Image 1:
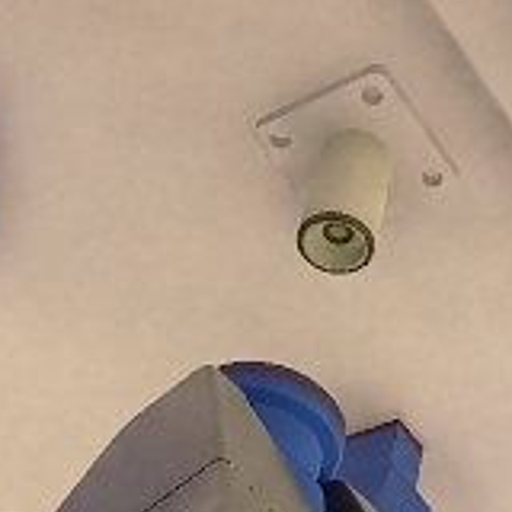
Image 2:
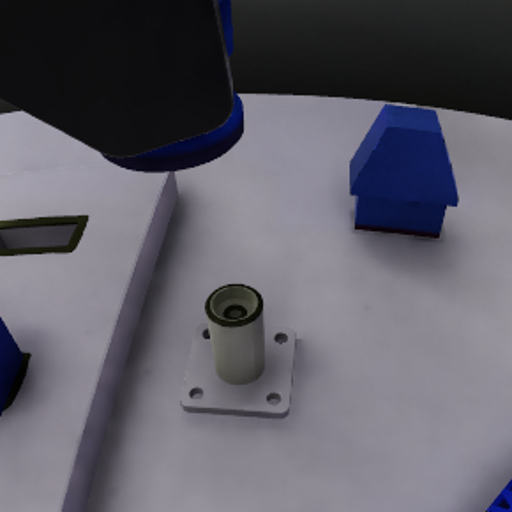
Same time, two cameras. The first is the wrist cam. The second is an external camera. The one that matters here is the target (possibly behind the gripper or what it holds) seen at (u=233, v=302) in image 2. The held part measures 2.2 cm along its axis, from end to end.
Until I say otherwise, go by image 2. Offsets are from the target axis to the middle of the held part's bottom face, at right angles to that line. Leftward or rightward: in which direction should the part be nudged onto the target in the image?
Rightward
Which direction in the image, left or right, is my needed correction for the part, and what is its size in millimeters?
Right, 5 mm
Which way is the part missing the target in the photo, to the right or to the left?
It's missing it to the left.
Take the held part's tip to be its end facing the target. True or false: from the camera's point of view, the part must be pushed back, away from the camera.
True
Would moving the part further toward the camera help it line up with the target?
No
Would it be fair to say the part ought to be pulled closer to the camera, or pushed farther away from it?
pushed
